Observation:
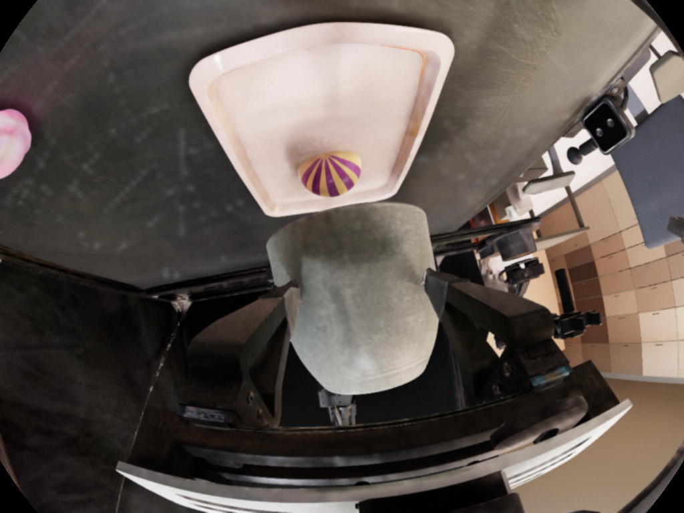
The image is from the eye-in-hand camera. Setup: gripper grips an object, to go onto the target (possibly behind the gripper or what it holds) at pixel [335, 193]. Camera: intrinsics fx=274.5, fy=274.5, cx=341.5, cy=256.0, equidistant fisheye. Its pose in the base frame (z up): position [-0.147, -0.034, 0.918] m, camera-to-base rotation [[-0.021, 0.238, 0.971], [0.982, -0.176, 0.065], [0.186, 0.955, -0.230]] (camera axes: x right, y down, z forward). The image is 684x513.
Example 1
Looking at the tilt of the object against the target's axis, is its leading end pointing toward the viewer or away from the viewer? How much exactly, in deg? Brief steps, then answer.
If it were straight, the object would be seen about 72° from end-on
It's seen about 74° from end-on
Its back end leans 74 - 72 = 2° away from the viewer, so its leading end points toward the viewer
Answer: 2° toward
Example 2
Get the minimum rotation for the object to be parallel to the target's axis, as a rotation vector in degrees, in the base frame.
[0, -1, 0]
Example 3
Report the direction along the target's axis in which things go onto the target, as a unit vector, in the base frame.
[0.00, 0.00, -1.00]
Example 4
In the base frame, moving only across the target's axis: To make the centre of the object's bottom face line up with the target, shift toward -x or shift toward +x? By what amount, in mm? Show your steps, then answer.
Move to the right ≈ -3.3 mm, along [-0.10, 1.00, 0.00]
Move away from the viewer ≈ 8.9 mm, along [1.00, 0.10, 0.00]
x: -3.3 × -0.1 + 8.9 × 1.0 = 9.2 mm
Answer: 9.2 mm +x
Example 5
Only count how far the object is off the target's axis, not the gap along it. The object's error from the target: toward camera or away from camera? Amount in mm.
Toward camera, 8.9 mm.
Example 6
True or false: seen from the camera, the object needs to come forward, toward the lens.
False
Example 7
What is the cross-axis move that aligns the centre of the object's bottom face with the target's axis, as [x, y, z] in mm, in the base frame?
[9.2, -2.4, 0.0]
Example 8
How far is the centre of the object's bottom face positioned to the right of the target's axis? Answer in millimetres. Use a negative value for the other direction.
3.3
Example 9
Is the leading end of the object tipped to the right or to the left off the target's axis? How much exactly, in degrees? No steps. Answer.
0°
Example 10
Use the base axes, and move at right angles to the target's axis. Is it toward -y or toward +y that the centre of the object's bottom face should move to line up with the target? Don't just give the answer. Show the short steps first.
Move to the right ≈ -3.3 mm, along [-0.10, 1.00, 0.00]
Move away from the viewer ≈ 8.9 mm, along [1.00, 0.10, 0.00]
y: -3.3 × 1.0 + 8.9 × 0.1 = -2.4 mm
Answer: -y
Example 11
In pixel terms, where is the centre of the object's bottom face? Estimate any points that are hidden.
x=347, y=234
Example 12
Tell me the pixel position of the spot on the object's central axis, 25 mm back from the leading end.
x=353, y=265
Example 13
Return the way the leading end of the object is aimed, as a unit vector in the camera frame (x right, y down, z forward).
[-0.18, -0.96, 0.21]
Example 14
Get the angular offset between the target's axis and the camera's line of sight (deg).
64
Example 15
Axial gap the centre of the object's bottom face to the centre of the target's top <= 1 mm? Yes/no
No
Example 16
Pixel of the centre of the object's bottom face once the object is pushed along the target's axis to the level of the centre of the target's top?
x=338, y=188
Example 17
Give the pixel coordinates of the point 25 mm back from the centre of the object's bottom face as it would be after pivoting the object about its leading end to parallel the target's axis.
x=354, y=265
